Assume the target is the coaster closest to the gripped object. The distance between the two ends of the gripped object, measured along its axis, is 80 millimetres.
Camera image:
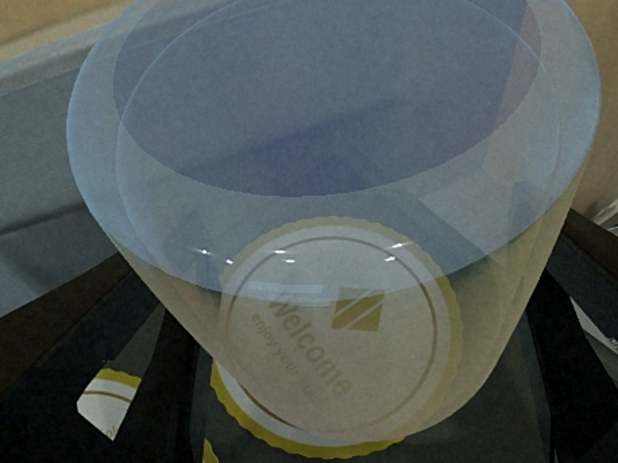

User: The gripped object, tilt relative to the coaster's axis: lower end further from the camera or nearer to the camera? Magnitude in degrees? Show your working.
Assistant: Lower end at (363, 300)
50 mm back along its center line: (343, 178)
If it were straight, that would be at (354, 200)
The difference has a component of 24.9 px further from the camera
At about 5.37 px/mm, that's 24.9 / 5.37 = 4.6 mm
Its top leans asin(4.6 / 50) = 5° that way, so its lower end points nearer to the camera
Answer: nearer, 5°

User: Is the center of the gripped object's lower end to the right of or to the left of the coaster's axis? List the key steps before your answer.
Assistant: Lower end at (363, 300), coaster at (329, 329)
Gap along the axis ≈ 27.3 mm
Pushed straight on, it lands at (365, 328)
Its miss has a component of 35.9 px to the right
Scale that way ≈ 3.37 px/mm
Offset = 35.9 / 3.37 = 10.7 mm
Answer: right

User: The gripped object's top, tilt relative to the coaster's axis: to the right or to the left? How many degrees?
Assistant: left, 1°
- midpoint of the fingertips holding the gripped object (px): (355, 221)
